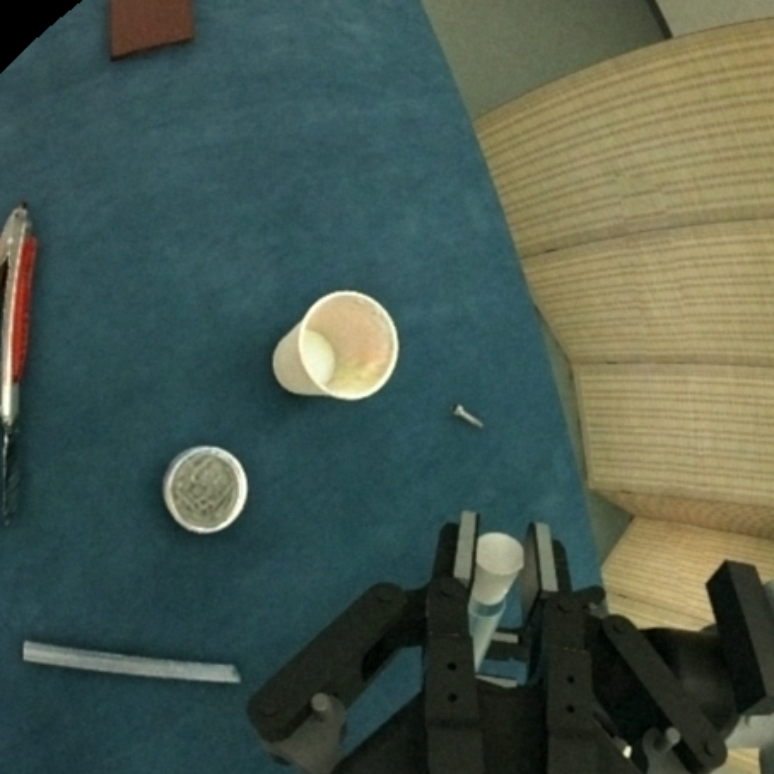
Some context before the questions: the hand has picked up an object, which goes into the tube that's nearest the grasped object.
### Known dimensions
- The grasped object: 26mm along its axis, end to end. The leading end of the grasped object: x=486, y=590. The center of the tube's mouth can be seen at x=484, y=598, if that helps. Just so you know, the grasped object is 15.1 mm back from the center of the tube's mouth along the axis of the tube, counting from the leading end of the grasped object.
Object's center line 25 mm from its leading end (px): x=498, y=554
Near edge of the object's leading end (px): x=482, y=604
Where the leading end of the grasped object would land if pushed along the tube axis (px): x=480, y=609
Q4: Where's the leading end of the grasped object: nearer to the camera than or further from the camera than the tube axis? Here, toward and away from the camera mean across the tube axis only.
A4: Nearer
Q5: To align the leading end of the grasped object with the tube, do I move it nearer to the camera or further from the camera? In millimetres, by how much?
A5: Further, 6.5 mm
